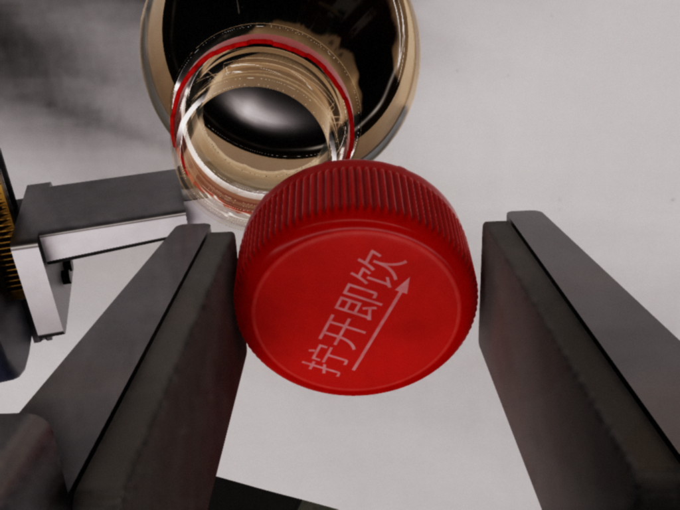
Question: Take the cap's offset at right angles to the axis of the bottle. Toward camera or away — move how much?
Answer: 5.7 mm toward the camera.
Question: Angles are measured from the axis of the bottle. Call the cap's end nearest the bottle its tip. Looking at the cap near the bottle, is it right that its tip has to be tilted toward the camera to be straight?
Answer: No
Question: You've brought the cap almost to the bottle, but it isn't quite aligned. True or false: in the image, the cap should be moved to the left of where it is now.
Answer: True
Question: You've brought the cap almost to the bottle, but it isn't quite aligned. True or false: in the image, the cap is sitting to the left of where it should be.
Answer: False
